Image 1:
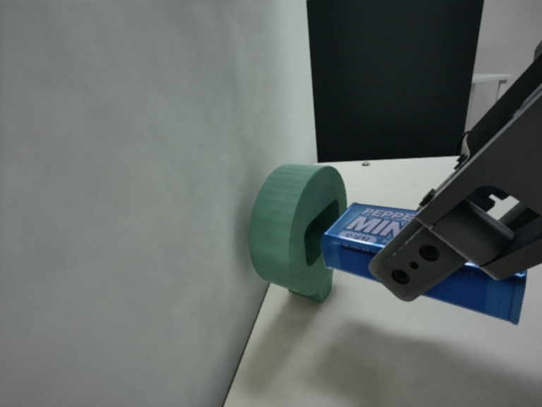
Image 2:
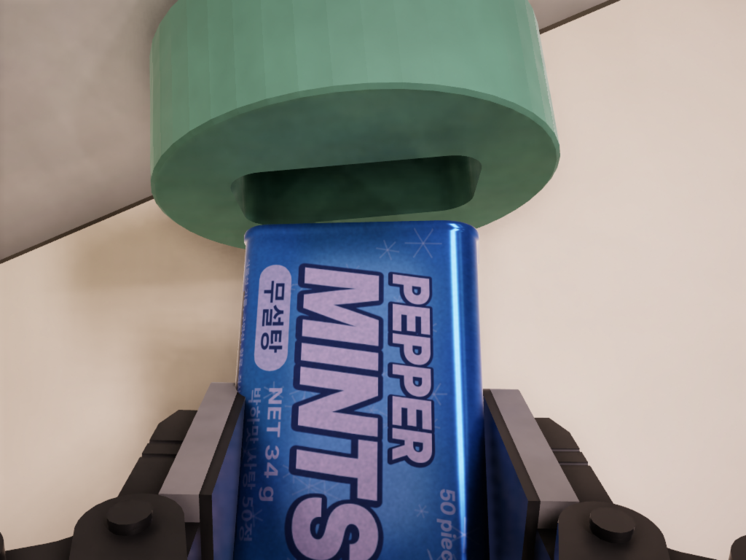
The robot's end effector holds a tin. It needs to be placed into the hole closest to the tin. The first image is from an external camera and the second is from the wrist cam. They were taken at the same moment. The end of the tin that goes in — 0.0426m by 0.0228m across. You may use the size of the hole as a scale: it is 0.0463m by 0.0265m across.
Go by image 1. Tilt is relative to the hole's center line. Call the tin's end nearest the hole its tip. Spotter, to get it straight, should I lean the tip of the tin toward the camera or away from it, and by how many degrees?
Toward the camera, 8°
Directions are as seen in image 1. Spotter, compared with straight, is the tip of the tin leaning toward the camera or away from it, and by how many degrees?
Away from the camera, 8°
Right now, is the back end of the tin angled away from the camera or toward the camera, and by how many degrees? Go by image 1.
Toward the camera, 8 degrees
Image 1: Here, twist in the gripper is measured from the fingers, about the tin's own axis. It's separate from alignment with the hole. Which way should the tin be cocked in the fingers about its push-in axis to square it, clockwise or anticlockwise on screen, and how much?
clockwise, 9°
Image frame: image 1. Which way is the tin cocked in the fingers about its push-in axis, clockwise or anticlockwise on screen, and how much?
anticlockwise, 9°
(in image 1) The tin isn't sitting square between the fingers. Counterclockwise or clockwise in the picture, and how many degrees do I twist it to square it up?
Clockwise, 9°
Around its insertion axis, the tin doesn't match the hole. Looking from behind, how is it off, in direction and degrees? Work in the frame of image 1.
Counter-clockwise by 6°
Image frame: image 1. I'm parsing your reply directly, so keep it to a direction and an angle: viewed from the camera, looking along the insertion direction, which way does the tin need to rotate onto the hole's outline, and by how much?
clockwise 6°
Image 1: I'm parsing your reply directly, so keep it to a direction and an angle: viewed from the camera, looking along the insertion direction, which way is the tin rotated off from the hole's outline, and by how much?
counterclockwise 6°
